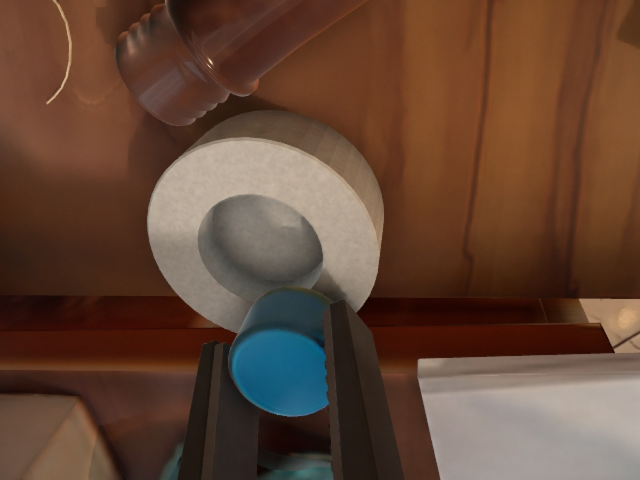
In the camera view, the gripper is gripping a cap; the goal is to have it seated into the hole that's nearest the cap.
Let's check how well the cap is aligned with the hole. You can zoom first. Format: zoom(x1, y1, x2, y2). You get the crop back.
zoom(110, 120, 470, 480)
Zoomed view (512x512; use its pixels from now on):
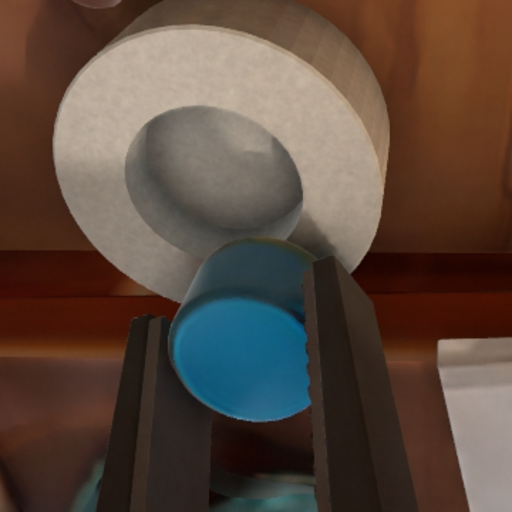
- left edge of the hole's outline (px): [126, 154]
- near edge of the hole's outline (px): [238, 113]
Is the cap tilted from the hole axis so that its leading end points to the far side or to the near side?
far side
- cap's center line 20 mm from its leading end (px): [246, 359]
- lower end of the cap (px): [266, 299]
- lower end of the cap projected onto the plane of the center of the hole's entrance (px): [269, 290]
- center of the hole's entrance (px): [212, 188]
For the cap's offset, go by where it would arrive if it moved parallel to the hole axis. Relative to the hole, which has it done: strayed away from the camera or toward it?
away
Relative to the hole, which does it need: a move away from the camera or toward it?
toward
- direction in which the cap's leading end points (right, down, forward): [0.15, -0.42, 0.90]
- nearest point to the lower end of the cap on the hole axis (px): [208, 196]
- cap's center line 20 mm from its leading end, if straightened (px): [245, 367]
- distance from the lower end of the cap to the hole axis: 28 mm
